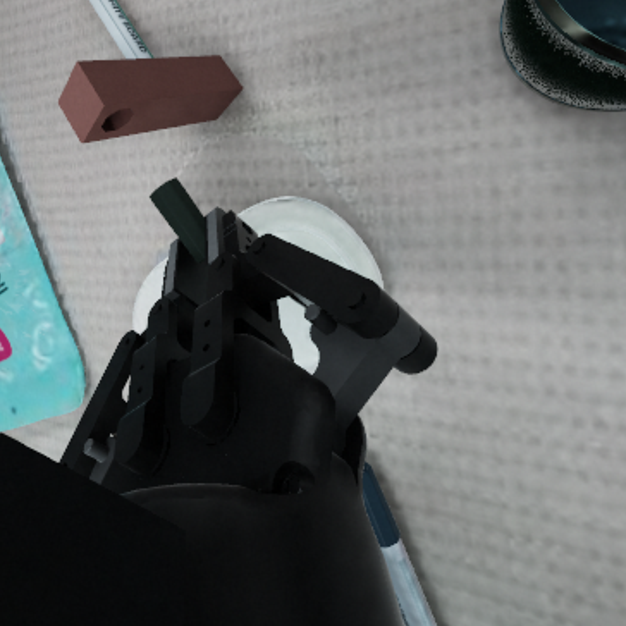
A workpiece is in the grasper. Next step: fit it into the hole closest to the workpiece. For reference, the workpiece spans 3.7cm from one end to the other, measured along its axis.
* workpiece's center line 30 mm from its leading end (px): (202, 242)

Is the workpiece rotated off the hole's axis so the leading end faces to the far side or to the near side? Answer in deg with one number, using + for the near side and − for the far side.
5

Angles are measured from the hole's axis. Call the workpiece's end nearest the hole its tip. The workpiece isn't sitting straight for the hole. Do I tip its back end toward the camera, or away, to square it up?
Toward
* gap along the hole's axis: 40 mm
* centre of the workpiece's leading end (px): (163, 187)
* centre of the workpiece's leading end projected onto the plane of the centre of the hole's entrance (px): (120, 118)
